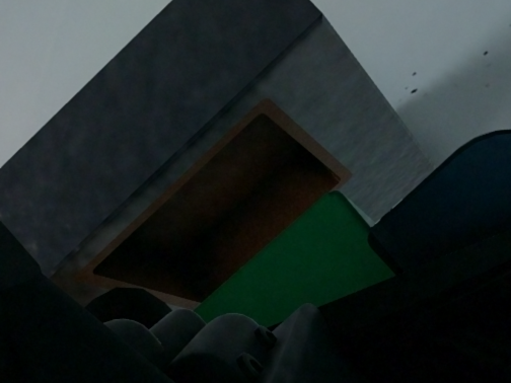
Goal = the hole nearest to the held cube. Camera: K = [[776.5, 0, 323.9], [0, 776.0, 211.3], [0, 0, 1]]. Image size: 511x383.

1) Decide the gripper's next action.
Move the held cube 12.3 mm away from the camera. Then guide it straight in.
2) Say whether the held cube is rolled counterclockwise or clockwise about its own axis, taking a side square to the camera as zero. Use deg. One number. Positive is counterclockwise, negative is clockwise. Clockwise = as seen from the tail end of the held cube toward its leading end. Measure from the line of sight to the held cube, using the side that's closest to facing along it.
+12
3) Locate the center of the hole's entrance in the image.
(229, 221)
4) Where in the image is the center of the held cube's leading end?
(283, 289)
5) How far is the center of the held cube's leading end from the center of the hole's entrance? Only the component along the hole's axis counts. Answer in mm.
28.0 mm
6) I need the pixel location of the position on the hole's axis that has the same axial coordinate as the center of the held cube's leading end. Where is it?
(294, 306)
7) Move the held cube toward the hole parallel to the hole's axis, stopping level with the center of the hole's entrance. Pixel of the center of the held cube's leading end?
(216, 200)
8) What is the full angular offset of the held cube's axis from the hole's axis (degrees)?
1
